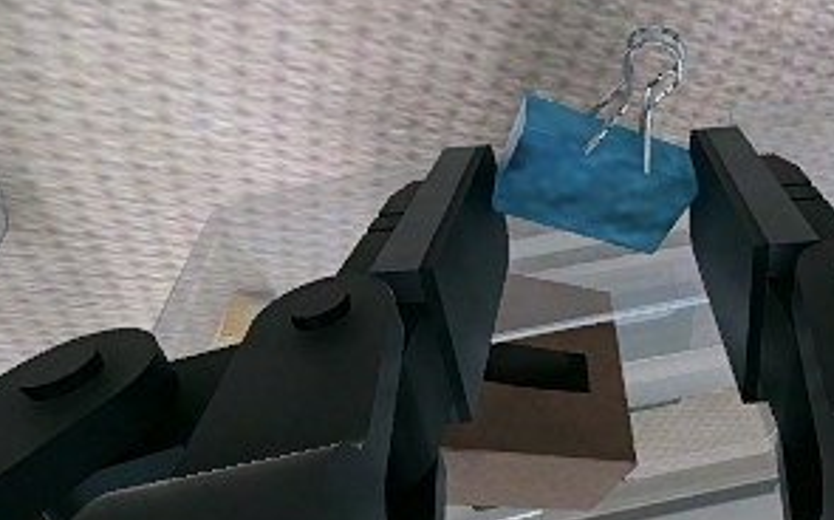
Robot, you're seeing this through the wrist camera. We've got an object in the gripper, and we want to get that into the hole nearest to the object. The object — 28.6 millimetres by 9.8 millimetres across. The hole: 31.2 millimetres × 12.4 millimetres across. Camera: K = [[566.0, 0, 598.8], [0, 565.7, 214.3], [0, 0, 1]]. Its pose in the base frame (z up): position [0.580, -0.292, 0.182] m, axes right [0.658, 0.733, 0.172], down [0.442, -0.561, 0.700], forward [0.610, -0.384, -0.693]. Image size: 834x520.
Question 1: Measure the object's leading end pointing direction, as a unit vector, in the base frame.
[0.40, -0.92, -0.01]
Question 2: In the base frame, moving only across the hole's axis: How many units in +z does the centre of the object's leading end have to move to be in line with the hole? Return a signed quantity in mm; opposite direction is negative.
-10.7
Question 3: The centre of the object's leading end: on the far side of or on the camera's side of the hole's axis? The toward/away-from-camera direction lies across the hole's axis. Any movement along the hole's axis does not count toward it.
camera's side
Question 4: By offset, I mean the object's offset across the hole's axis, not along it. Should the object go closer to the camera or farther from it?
Farther
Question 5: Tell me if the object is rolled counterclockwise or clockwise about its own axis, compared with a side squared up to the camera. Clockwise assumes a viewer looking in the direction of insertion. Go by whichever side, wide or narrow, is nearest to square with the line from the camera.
counterclockwise
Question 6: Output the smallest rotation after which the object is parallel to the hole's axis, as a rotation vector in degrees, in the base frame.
[0, 0, 0]
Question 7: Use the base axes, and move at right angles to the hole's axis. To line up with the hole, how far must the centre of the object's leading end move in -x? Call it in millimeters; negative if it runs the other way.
-15.0
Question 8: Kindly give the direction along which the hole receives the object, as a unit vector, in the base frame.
[0.40, -0.91, 0.00]
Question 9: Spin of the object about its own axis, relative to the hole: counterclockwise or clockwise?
clockwise
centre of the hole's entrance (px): [533, 366]
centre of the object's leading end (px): [573, 215]
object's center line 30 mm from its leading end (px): [657, 65]
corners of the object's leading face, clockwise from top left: [493, 173], [645, 219], [651, 257], [488, 211]
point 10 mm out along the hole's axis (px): [546, 345]
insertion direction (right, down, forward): [-0.40, 0.69, 0.60]
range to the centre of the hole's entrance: 15.3 cm
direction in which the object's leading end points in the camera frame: [-0.41, 0.69, 0.60]
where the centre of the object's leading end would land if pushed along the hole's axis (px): [471, 402]
